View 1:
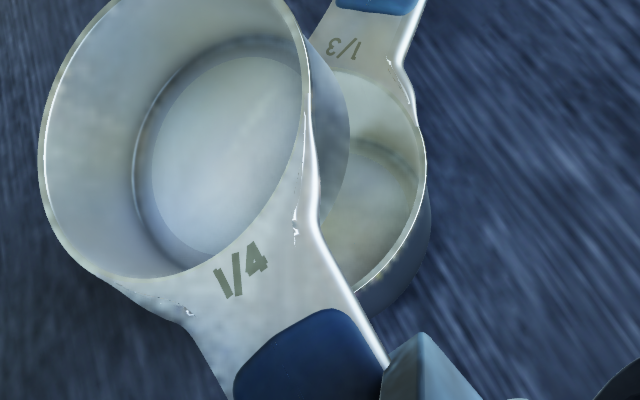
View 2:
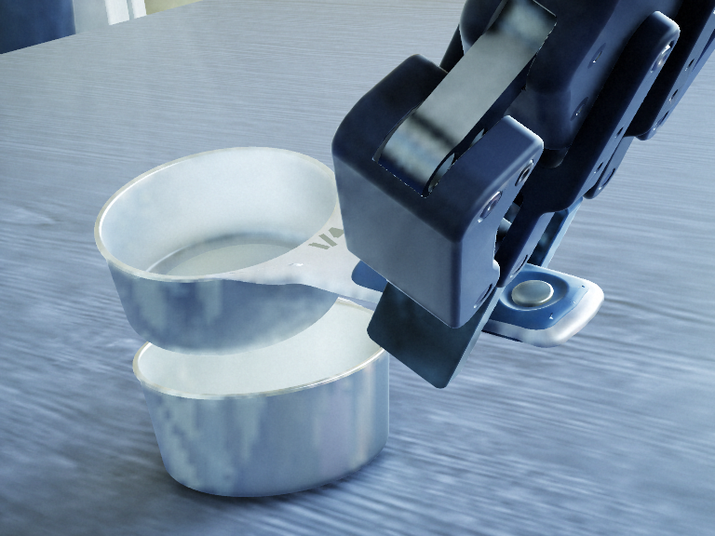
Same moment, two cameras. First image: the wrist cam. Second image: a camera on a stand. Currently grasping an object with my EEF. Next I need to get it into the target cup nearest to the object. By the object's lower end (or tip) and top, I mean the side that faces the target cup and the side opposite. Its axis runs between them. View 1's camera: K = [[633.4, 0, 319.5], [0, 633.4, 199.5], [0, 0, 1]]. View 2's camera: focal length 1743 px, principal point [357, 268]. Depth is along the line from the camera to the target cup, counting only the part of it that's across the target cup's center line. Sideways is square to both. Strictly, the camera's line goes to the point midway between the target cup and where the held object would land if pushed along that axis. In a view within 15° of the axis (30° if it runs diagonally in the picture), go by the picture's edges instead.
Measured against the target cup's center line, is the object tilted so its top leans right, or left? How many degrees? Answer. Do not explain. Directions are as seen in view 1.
13° left

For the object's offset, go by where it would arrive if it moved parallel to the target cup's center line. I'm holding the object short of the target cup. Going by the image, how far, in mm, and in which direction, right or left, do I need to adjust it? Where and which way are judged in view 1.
4.6 mm, right

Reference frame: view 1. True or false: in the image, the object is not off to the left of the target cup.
False

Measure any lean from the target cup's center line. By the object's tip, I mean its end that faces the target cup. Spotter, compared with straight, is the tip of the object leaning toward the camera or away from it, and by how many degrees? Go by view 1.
Away from the camera, 6°

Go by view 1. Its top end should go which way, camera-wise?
Away from the camera.
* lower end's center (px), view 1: [234, 154]
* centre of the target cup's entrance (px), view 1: [284, 180]
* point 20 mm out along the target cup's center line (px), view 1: [248, 136]
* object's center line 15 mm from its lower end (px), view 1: [192, 134]
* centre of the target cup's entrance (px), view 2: [262, 344]
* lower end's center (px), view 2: [235, 294]
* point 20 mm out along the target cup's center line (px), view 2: [252, 269]
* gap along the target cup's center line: 15.0 mm
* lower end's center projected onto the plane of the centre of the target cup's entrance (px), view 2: [243, 350]
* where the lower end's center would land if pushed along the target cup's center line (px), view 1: [263, 186]
